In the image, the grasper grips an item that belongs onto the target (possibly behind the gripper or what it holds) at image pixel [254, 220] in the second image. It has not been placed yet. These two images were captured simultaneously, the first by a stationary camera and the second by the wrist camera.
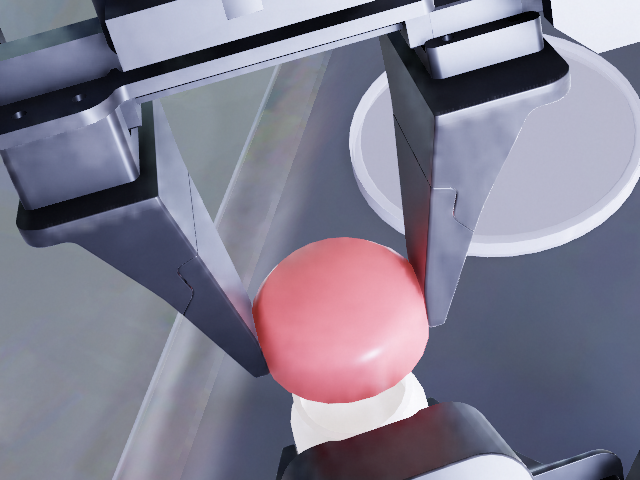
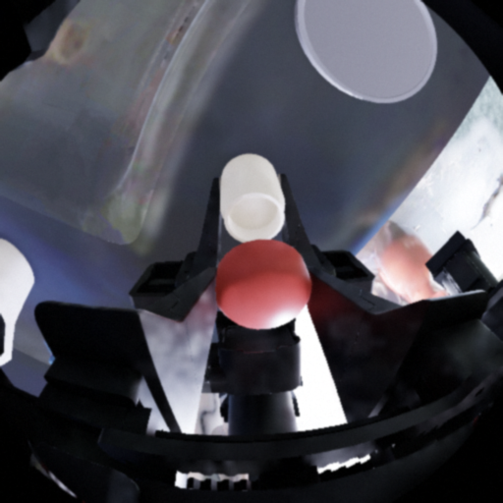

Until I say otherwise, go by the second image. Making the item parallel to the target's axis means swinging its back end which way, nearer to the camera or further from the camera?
Further

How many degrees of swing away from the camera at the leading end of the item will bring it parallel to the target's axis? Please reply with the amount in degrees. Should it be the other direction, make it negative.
-6

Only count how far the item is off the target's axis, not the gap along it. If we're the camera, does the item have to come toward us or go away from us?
toward us

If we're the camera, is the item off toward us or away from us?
away from us
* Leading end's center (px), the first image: (344, 333)
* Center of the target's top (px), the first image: (352, 385)
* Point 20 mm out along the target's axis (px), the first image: (342, 346)
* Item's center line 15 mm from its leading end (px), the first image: (334, 294)
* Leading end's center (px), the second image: (261, 277)
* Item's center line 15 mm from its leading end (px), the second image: (264, 301)
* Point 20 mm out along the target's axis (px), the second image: (257, 242)
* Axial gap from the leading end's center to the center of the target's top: 37 mm
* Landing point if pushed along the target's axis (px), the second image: (255, 231)
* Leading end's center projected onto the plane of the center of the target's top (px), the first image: (362, 408)
